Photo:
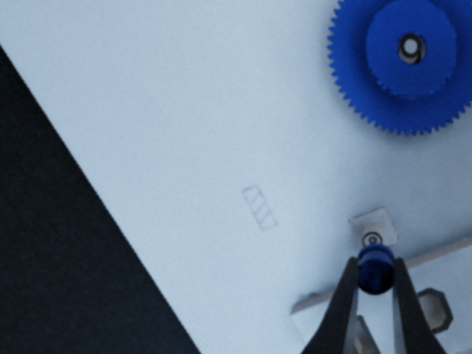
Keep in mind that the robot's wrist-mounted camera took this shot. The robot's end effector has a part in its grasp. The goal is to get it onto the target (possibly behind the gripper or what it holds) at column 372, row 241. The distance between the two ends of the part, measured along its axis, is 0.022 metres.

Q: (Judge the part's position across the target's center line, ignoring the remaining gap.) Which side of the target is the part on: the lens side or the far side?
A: the far side
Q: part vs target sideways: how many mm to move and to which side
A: 2 mm, left
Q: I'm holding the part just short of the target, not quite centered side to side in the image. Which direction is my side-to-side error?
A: Rightward.
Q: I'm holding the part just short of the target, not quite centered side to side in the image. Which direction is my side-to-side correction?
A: Leftward.
